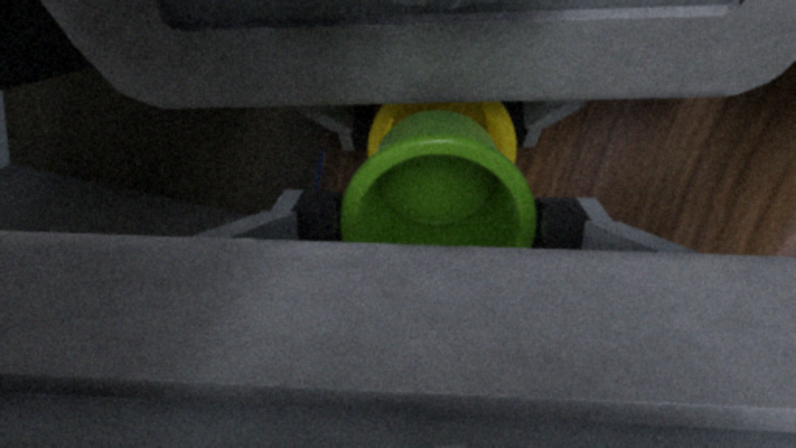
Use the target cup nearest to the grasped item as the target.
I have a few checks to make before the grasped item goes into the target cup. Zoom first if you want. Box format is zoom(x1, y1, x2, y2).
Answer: zoom(320, 0, 560, 240)
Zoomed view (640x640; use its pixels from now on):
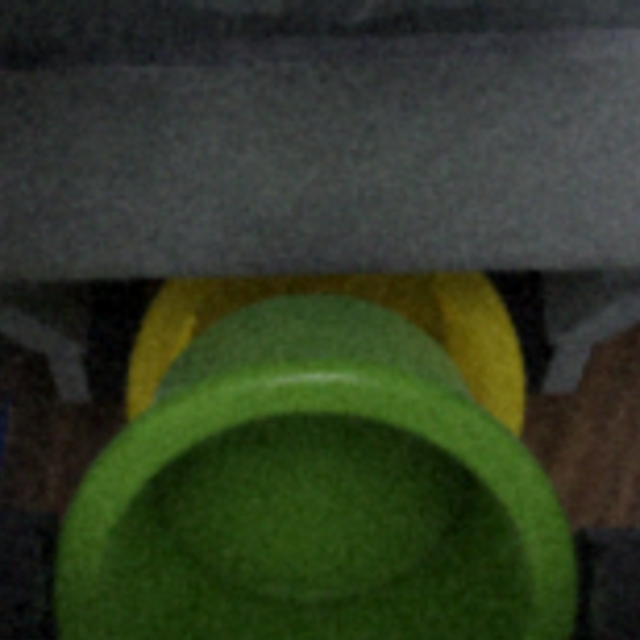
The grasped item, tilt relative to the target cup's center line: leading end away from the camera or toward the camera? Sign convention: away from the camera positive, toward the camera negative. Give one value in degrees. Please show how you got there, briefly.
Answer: If it were straight, the grasped item would be seen about 18° from end-on
It's seen about 24° from end-on
Its tail end leans 24 - 18 = 6° away from the camera, so its leading end points toward the camera
Answer: -6
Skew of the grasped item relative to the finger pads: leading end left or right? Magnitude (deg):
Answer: 0°
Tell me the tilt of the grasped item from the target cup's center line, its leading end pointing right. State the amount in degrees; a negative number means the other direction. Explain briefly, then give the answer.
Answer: Leading end at (310, 454)
30 mm back along its center line: (311, 578)
If it were straight, that would be at (316, 549)
The difference has a component of 6.4 px left
At about 10.04 px/mm, that's 6.4 / 10.04 = 0.6 mm
Its tail end leans asin(0.6 / 30) = 1° that way, so its leading end points right
Answer: 1
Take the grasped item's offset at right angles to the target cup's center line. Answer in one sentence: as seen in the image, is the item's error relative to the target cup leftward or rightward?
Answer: Its error is leftward.
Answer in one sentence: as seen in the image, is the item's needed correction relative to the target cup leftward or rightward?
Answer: Its needed correction is rightward.
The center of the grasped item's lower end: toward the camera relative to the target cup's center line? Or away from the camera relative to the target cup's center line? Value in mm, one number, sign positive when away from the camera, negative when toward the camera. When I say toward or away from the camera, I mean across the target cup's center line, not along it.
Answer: -3.5
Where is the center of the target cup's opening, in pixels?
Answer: (324, 410)
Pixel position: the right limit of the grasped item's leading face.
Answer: (480, 442)
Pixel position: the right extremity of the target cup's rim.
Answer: (489, 396)
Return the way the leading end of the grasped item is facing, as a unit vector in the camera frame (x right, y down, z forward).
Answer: [0.06, -0.50, 0.86]
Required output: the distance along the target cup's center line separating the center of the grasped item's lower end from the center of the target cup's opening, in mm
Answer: 29.4
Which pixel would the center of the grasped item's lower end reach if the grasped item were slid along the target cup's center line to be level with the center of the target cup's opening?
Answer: (307, 386)
